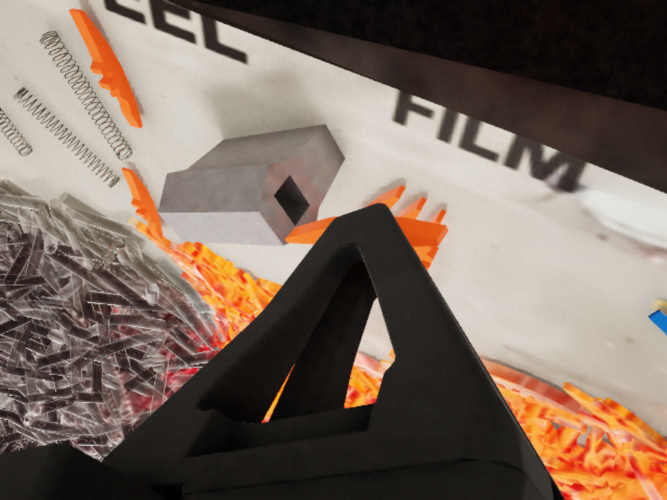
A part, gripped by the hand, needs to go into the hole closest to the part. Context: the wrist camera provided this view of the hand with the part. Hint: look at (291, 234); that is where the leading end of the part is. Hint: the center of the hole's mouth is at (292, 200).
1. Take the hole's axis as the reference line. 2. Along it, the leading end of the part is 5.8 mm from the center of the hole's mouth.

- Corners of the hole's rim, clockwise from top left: (289, 174), (309, 205), (295, 226), (273, 195)
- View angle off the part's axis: 45°
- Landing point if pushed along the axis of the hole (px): (277, 234)
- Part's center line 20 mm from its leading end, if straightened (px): (346, 236)

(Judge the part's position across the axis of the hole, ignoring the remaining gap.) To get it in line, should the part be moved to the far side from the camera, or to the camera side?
To the far side from the camera, 6.2 mm.

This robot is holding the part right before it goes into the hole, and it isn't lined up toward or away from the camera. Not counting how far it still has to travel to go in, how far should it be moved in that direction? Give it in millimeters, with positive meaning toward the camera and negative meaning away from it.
-6.2 mm

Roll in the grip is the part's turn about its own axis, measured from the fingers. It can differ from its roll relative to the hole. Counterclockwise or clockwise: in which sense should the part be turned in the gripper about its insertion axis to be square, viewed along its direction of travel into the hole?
Counterclockwise

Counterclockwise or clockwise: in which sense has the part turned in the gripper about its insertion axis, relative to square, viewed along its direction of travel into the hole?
Clockwise

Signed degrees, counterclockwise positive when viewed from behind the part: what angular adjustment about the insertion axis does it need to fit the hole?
+8

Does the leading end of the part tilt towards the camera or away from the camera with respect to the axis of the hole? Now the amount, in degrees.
0°

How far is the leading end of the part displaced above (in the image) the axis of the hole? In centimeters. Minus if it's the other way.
-0.98

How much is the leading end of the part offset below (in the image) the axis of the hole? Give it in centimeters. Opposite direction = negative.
0.98
